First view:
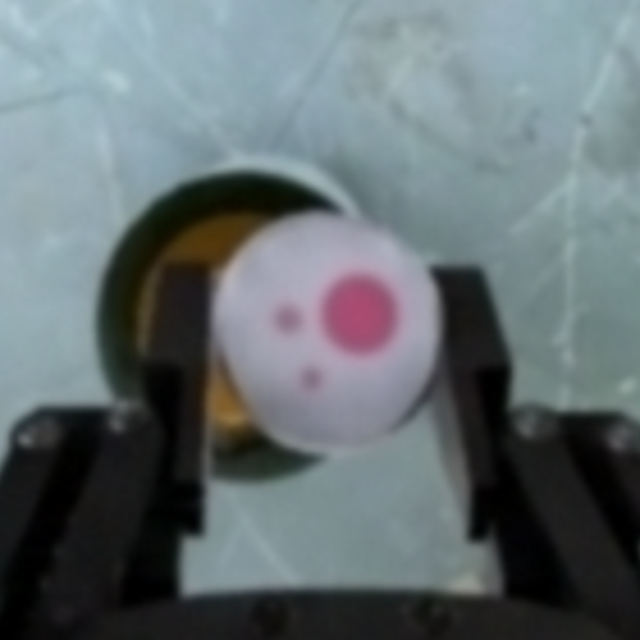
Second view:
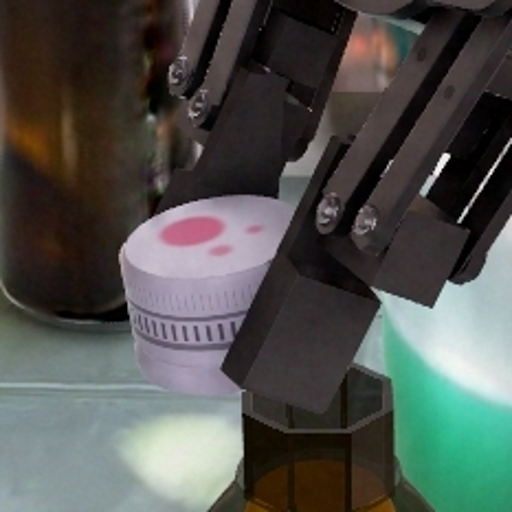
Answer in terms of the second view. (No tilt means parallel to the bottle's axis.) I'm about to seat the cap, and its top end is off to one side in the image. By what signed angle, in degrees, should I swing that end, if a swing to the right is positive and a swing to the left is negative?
7.5°

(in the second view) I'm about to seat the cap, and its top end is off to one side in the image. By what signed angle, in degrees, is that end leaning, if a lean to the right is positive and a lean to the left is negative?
-7.5°

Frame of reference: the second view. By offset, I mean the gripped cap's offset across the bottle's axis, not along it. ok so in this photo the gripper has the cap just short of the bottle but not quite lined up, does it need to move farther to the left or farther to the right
farther to the right

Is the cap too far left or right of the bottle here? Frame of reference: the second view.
left

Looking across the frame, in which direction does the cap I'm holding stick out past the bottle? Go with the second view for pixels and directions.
To the left.

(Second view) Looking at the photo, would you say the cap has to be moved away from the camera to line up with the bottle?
No

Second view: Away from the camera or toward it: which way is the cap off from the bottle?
away
